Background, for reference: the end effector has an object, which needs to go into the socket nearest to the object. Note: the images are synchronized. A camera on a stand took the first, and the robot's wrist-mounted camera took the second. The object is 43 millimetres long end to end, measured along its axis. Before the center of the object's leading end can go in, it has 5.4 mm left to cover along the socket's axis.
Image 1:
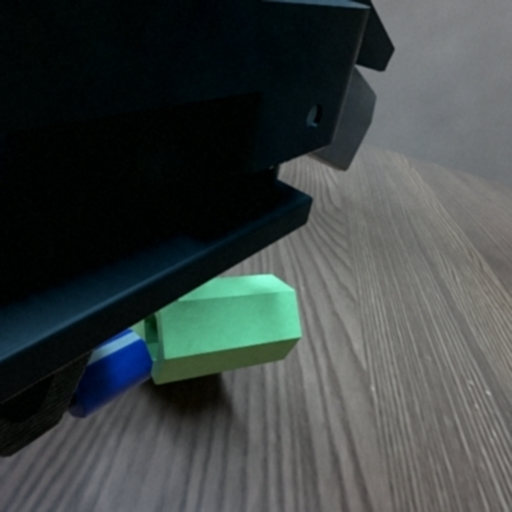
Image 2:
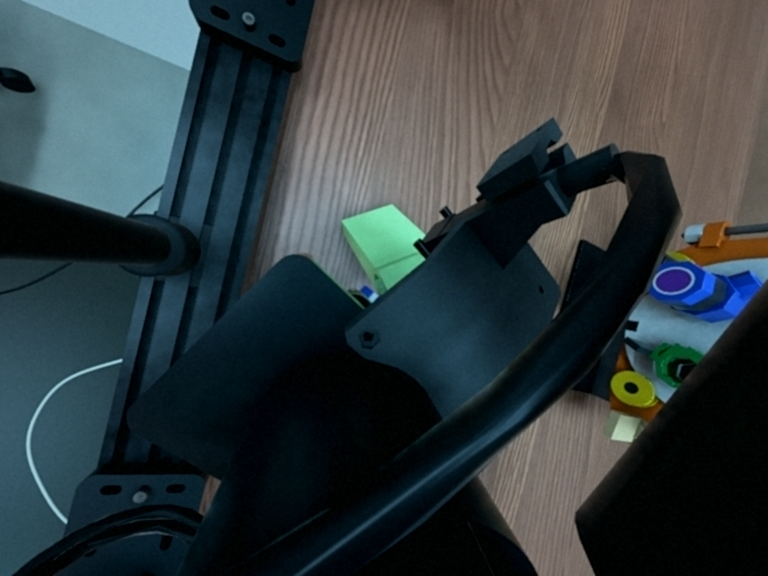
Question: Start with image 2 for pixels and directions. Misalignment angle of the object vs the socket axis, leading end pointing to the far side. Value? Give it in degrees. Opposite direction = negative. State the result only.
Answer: -4
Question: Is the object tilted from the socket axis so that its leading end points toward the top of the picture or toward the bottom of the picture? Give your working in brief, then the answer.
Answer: Leading end at (373, 293)
10 mm back along its center line: (364, 303)
If it were straight, that would be at (360, 298)
The difference has a component of 5.9 px toward the bottom of the picture
At about 1.38 px/mm, that's 5.9 / 1.38 = 4.3 mm
Its back end leans asin(4.3 / 10) = 25° that way, so its leading end points toward the top of the picture
Answer: Up
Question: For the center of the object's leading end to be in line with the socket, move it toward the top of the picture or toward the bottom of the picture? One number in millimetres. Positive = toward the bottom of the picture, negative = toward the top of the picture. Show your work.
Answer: Leading end at (373, 293), socket at (379, 285)
Gap along the axis ≈ 5.4 mm
Pushed straight in, it lands at (379, 290)
Its miss has a component of 4.2 px toward the bottom of the picture
Scale that way ≈ 1.37 px/mm
Offset = 4.2 / 1.37 = 3.1 mm
Answer: -3.1
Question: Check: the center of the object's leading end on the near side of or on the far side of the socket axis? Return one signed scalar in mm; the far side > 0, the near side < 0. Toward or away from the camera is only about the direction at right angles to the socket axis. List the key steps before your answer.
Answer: Image 2: leading end at (373, 293), socket at (379, 285)
Image 1: leading end at (135, 353), socket at (150, 332)
Let g be the gap along the axis, d the offset away from image 2's camera, and s the offset downward in image 2
s ≈ 3.1 mm
In image 2 it looks 6.5 mm out along the axis: 0.97 g + 0.25 d = 6.5
In image 1 it looks 6.1 mm across the axis (down is positive): 0.82 d + 0.57 s = 6.1
Solving: g = 5.3 mm, d = 5.3 mm
Answer: +5.3
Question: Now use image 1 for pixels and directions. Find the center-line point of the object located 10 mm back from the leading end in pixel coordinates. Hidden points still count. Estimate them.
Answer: (107, 368)
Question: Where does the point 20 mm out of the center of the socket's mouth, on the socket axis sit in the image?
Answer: (85, 341)
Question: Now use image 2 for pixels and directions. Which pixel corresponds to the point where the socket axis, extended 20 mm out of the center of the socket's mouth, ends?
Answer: (354, 296)
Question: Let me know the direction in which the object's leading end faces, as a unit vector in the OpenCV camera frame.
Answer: [0.65, -0.74, 0.17]
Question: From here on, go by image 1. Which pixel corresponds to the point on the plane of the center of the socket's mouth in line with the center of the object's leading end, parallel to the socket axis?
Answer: (152, 351)
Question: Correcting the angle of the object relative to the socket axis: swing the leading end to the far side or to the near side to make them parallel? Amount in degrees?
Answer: 19° to the near side
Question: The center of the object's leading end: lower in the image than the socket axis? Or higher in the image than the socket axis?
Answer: Lower
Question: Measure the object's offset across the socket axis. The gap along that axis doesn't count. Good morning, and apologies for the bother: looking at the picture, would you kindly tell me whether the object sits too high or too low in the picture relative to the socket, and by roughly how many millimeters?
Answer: Too low, by 6.1 mm
